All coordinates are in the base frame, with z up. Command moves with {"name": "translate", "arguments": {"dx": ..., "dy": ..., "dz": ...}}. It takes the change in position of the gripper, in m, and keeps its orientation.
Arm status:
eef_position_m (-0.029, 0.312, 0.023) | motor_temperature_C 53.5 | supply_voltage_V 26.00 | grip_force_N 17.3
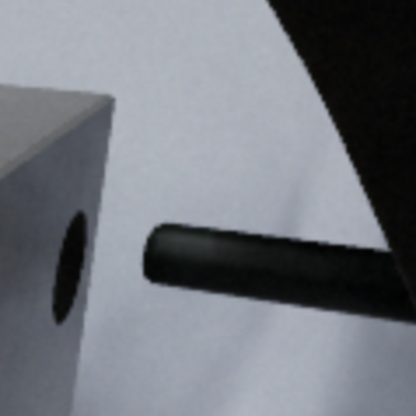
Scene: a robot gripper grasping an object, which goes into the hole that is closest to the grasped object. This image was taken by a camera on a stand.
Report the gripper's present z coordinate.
0.023 m
